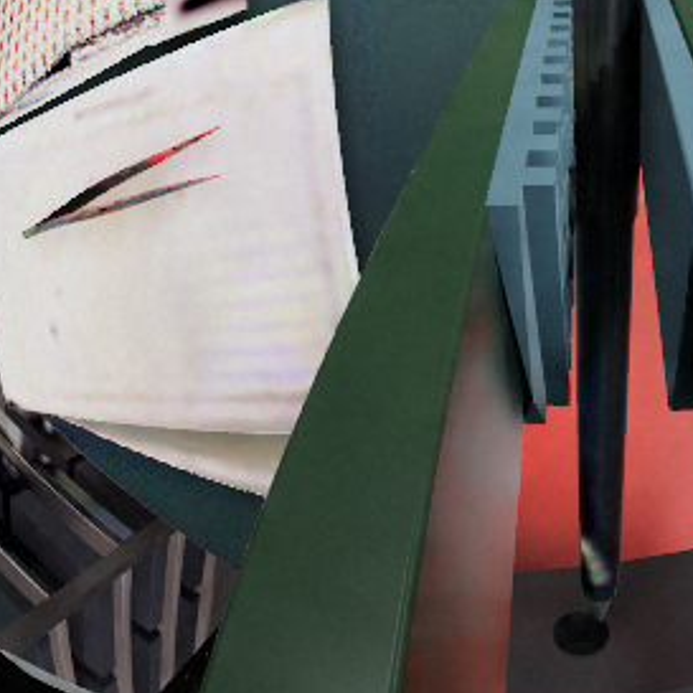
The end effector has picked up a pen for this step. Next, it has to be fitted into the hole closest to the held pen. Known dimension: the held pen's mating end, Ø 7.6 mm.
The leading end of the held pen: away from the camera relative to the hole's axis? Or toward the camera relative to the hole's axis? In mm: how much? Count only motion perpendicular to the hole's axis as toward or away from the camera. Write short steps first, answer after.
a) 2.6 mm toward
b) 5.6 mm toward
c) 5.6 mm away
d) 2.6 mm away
Leading end at (599, 619), hole at (580, 633)
Gap along the axis ≈ 2.7 mm
Pushed straight in, it lands at (599, 624)
Its miss has a component of 8.9 px away from the camera
Scale that way ≈ 3.42 px/mm
Offset = 8.9 / 3.42 = 2.6 mm
Final answer: d

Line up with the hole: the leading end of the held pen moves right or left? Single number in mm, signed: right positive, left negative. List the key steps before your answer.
Leading end at (599, 619), hole at (580, 633)
Gap along the axis ≈ 2.7 mm
Pushed straight in, it lands at (599, 624)
Its miss has a component of 18.5 px right
Scale that way ≈ 4.4 px/mm
Offset = 18.5 / 4.4 = 4.2 mm
Final answer: -4.2

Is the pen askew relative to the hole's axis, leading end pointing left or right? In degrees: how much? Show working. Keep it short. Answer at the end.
Leading end at (599, 619)
50 mm back along its center line: (601, 481)
If it were straight, that would be at (601, 478)
The difference has a component of 0.3 px left
At about 5.74 px/mm, that's 0.3 / 5.74 = 0.1 mm
Its rear end leans asin(0.1 / 50) = 0° that way
Final answer: 0°

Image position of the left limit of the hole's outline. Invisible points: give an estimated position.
(551, 632)

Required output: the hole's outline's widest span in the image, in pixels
57 px

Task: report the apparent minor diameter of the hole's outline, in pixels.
44 px

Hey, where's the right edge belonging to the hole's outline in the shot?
(609, 633)

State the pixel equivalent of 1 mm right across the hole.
4.4

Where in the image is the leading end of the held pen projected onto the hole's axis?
(580, 628)
